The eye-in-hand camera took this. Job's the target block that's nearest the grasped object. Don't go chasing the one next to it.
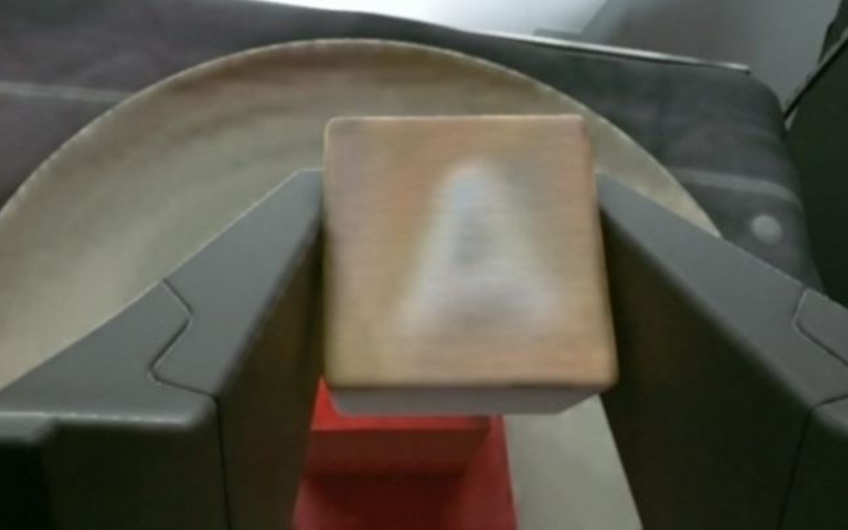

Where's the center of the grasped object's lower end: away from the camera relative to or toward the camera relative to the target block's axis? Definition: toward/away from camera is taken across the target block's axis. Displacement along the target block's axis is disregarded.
Toward
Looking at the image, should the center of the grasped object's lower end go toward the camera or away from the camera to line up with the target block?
Away
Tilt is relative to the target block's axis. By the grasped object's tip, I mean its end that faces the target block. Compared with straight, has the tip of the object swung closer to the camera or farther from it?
farther
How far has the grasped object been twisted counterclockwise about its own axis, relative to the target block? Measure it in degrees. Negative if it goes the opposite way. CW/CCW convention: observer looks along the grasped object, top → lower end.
-1.2
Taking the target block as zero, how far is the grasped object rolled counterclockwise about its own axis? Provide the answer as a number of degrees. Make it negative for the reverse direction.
-1.2
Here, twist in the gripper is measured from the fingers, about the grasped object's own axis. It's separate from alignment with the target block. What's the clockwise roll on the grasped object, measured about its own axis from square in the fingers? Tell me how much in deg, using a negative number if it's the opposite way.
-1.0
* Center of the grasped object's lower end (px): (444, 301)
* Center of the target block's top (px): (393, 337)
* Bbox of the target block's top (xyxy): [301, 256, 492, 430]
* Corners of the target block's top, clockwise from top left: (303, 256), (472, 256), (492, 428), (301, 430)
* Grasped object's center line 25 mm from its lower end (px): (460, 251)
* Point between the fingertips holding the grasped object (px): (433, 210)
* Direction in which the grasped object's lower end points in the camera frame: [0.02, 0.42, 0.91]
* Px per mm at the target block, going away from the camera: 5.7
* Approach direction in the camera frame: [-0.06, 0.60, 0.80]
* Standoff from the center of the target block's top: 30.8 mm
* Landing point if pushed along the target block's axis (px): (417, 380)
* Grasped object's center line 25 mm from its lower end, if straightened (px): (476, 206)
